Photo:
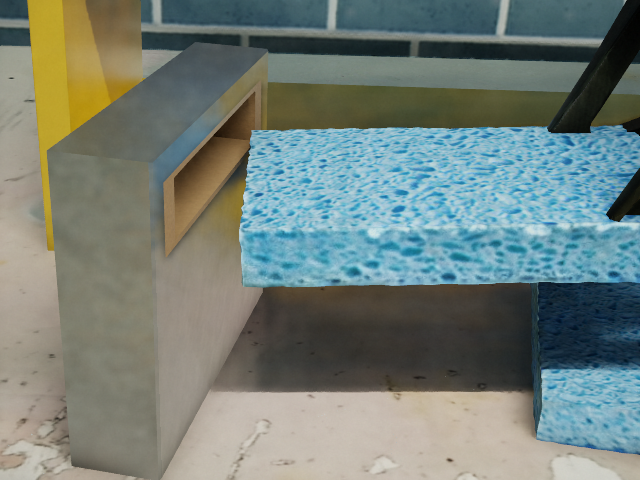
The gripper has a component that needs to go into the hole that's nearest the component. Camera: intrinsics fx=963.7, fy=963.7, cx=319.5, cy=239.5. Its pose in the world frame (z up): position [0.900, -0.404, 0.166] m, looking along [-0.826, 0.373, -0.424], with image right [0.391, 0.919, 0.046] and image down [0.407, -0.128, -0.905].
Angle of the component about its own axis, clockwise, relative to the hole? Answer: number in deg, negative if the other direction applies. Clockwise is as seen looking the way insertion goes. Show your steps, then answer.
Across its leading end, its midline runs from [244, 172] to [245, 225]
Matched to the hole, that would run from [244, 172] to [245, 225]
So it's rolled about 0°
Final answer: 0
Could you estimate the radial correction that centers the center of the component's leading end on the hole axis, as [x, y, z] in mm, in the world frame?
[-3.9, 2.6, 10.0]
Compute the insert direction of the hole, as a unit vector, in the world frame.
[-0.56, -0.83, 0.00]
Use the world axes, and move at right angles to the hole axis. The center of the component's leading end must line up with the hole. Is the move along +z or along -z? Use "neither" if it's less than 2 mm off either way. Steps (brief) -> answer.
Move down in the image ≈ -11.1 mm, along [0.31, -0.21, -0.93]
Move farther from the camera ≈ 0.5 mm, along [-0.76, 0.52, -0.38]
z: -11.1 × -0.93 + 0.5 × -0.38 = 10.1 mm
Final answer: +z
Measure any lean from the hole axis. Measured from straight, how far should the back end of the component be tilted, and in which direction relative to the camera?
12°, toward the camera
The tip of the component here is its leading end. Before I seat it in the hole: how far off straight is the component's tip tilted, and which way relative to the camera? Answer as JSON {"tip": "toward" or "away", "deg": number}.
{"tip": "toward", "deg": 12}
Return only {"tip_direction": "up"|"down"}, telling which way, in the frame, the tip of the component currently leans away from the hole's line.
{"tip_direction": "down"}
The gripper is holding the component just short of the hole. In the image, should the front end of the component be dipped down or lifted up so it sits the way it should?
up
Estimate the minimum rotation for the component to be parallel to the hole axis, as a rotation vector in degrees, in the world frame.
[-2, 1, -14]
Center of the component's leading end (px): [244, 199]
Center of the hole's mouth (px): [220, 156]
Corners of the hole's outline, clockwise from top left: [255, 89], [254, 141], [175, 240], [173, 176]
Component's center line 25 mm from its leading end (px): [334, 198]
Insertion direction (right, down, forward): [-0.98, -0.12, 0.16]
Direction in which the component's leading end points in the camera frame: [-1.00, 0.01, -0.04]
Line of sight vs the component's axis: 88 deg
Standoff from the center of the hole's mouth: 8.6 mm
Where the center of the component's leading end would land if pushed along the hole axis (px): [215, 195]
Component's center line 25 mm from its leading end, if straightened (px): [332, 210]
